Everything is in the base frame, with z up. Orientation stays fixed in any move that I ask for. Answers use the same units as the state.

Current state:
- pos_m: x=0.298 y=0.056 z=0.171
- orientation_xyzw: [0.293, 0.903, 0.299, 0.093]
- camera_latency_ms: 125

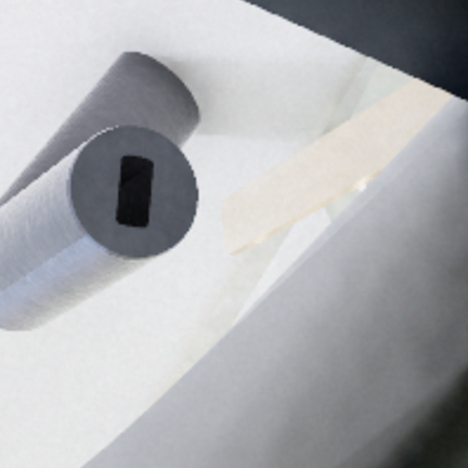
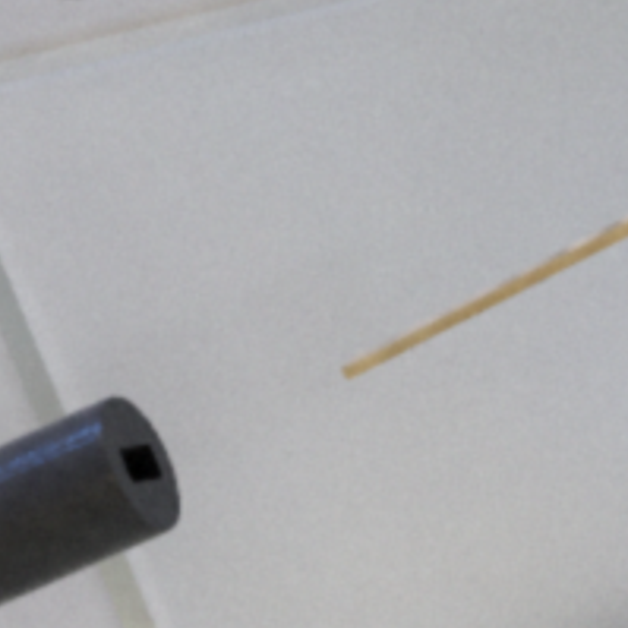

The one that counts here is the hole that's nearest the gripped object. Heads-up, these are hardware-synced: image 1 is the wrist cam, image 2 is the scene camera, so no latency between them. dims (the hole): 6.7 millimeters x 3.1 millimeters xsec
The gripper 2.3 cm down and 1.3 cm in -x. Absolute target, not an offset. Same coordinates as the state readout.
x=0.285 y=0.056 z=0.148
